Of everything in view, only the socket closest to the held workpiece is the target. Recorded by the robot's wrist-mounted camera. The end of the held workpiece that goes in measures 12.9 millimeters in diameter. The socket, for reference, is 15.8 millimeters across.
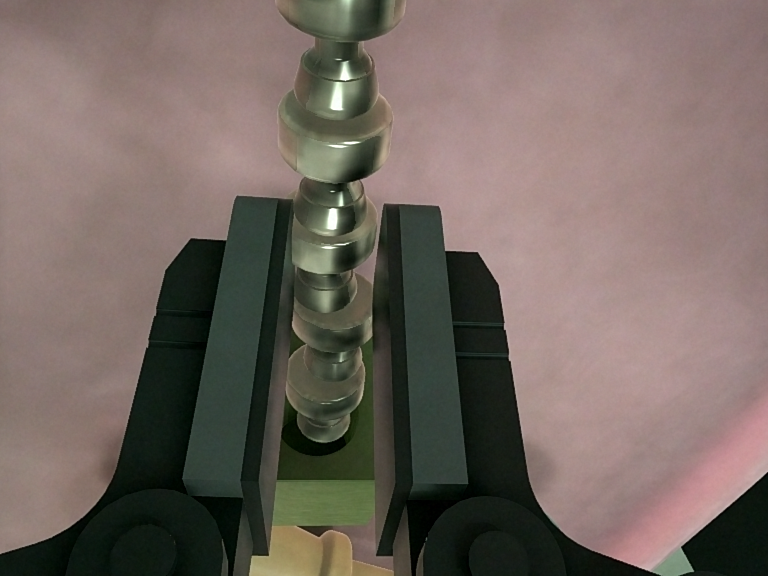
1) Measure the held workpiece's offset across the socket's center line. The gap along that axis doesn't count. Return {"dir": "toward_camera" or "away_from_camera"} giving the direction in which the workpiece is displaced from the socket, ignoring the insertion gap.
{"dir": "toward_camera"}
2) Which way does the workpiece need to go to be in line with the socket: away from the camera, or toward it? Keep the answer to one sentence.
It needs to go away from the camera.
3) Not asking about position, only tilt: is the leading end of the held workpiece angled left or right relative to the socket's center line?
Right
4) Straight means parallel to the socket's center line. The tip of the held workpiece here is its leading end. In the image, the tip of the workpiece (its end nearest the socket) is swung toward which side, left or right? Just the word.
right
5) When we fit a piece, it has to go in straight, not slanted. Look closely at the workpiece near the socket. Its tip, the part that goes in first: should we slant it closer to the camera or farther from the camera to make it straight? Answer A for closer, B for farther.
B
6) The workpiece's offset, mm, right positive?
1.5 mm
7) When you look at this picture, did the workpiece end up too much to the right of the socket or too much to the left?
right
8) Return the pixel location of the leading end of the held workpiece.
(323, 423)
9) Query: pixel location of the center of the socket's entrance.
(317, 414)
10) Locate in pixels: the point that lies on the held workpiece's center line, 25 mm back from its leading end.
(327, 335)
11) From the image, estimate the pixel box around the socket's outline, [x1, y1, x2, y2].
[274, 375, 359, 456]
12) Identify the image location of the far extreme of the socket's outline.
(325, 376)
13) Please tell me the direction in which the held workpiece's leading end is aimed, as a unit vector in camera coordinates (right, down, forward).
[-0.09, 0.68, 0.73]
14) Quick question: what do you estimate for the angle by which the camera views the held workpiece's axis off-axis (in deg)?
32
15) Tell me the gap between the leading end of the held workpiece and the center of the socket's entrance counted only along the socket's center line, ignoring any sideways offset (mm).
5.2
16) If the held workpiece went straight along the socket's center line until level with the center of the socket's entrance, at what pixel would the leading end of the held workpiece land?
(321, 433)
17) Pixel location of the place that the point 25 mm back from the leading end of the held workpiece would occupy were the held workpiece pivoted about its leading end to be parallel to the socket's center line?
(335, 368)
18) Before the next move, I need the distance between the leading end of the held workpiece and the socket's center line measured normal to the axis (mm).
3.7
